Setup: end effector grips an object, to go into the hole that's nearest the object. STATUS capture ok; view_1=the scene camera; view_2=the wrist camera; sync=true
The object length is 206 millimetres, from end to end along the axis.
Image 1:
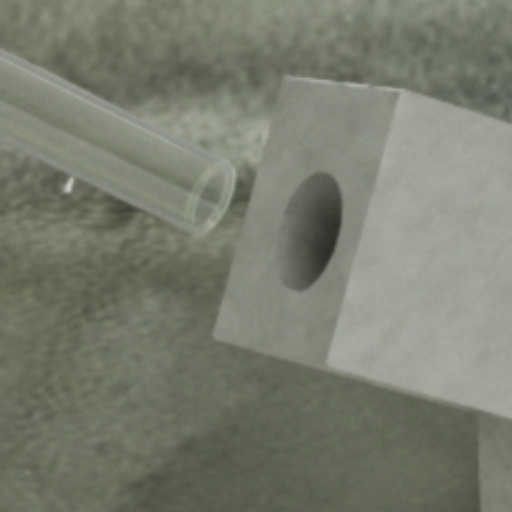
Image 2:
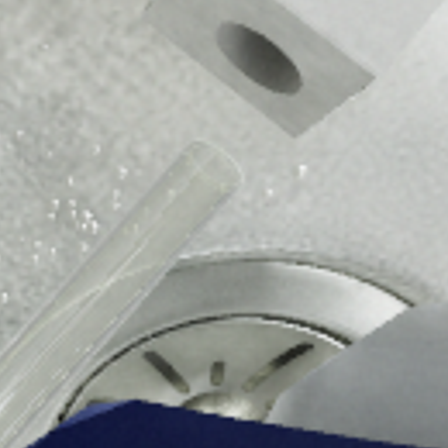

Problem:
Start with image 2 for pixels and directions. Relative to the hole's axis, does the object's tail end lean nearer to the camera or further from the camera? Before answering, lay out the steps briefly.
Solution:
If it were straight, the object would be seen about 71° from end-on
It's seen about 62° from end-on
Its tail end leans 71 - 62 = 9° nearer to the camera, so its leading end points further from the camera
Final answer: nearer
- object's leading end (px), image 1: (213, 199)
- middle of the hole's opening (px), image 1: (309, 231)
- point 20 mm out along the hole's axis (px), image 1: (172, 190)
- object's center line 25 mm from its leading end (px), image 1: (42, 115)
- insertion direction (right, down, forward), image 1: [0.83, 0.26, 0.49]
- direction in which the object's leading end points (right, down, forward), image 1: [0.80, 0.40, 0.44]
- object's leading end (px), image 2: (215, 163)
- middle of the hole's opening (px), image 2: (257, 58)
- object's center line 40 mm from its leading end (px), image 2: (43, 357)
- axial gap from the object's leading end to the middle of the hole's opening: 16.8 mm
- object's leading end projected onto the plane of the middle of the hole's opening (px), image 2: (285, 79)
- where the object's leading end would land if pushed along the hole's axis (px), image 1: (328, 234)
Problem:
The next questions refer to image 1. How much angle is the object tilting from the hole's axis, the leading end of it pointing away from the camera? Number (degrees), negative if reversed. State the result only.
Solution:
-3
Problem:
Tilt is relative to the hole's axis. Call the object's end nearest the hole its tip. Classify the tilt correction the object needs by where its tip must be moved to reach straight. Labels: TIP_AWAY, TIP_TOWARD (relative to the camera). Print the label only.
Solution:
TIP_AWAY
